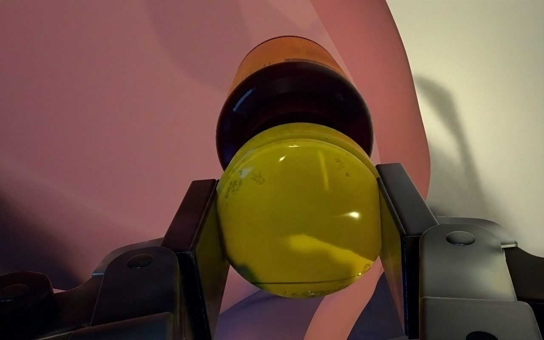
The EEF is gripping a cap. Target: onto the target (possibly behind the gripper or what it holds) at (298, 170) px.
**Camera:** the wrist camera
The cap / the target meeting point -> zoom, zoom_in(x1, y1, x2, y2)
zoom_in(200, 50, 490, 340)
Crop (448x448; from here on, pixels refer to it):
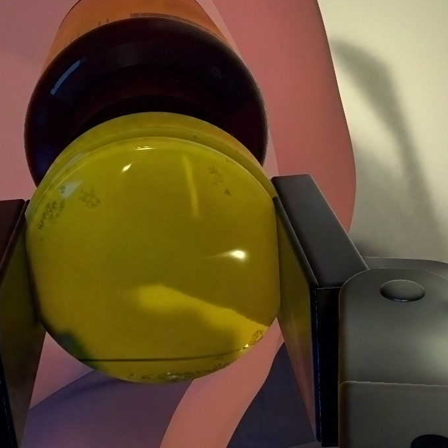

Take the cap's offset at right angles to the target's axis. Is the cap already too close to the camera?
No

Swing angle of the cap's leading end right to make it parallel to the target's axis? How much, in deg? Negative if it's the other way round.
-3

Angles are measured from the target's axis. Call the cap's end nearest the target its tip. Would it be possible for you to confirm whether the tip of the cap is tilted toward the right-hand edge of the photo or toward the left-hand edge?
It is tilted toward the right-hand edge.

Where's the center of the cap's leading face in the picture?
[155, 232]

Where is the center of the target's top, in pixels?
[151, 186]

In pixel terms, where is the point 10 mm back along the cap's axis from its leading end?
[154, 257]

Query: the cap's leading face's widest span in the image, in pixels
248

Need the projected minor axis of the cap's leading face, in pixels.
228

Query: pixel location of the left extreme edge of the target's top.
[58, 197]

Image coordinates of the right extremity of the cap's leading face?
[280, 219]

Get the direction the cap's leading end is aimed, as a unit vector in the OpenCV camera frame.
[0.06, -0.33, 0.94]

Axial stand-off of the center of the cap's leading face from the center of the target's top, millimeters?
7.6 mm

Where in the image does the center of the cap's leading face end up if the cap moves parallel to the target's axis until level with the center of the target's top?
[153, 214]

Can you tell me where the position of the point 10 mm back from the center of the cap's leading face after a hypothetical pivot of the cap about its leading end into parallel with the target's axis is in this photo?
[158, 259]

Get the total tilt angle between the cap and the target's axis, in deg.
3
